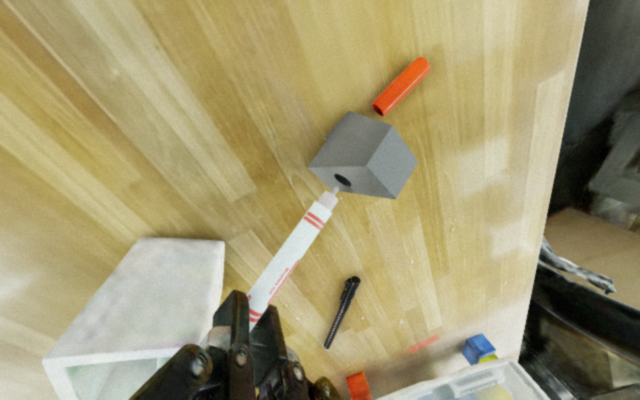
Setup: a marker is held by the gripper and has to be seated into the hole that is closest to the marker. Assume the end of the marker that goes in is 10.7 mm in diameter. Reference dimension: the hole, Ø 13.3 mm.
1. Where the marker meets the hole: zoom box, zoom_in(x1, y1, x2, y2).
zoom_in(280, 150, 380, 250)
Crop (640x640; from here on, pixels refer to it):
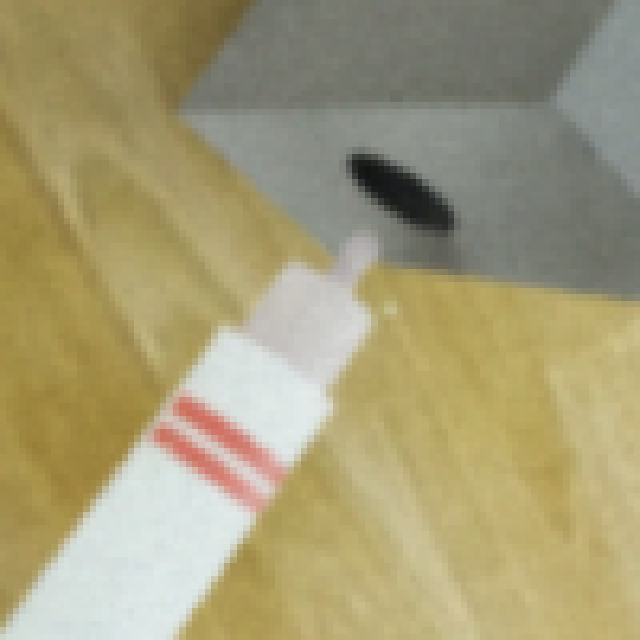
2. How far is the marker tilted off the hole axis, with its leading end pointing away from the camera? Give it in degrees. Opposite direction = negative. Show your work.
If it were straight, the marker would be seen about 73° from end-on
It's seen about 76° from end-on
Its tail end leans 76 - 73 = 3° farther from the camera, so its leading end points closer to the camera
Answer: -3
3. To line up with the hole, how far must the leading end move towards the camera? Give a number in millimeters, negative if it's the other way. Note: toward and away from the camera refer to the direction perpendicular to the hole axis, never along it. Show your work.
Leading end at x=372, y=233, hole at x=402, y=194
Gap along the axis ≈ 4.3 mm
Pushed straight in, it lands at x=394, y=201
Its miss has a component of 9.7 px farther from the camera
Scale that way ≈ 3.14 px/mm
Offset = 9.7 / 3.14 = 3.1 mm
Answer: 3.1
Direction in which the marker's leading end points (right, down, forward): [0.58, -0.80, 0.15]
